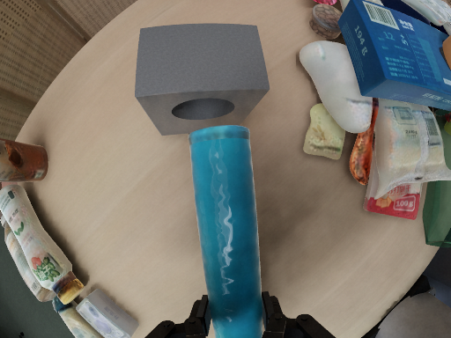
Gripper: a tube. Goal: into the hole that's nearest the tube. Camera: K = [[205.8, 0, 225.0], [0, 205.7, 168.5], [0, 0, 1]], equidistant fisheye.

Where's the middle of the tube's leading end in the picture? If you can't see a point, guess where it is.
(218, 131)

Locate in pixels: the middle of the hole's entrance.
(203, 110)

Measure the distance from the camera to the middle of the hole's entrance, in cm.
16.2 cm

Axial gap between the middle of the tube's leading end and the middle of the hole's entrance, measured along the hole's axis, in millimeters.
18.4 mm

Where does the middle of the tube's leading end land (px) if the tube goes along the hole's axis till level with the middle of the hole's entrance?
(216, 108)

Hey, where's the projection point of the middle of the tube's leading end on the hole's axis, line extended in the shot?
(205, 133)

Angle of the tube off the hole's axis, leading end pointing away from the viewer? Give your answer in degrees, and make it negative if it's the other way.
-2

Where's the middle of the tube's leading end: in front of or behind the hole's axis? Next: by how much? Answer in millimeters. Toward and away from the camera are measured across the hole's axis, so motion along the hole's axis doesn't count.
Hard to tell from this view: probably between 8.0 mm in front and 2.0 mm behind. I'd look again from closer, or from another side.
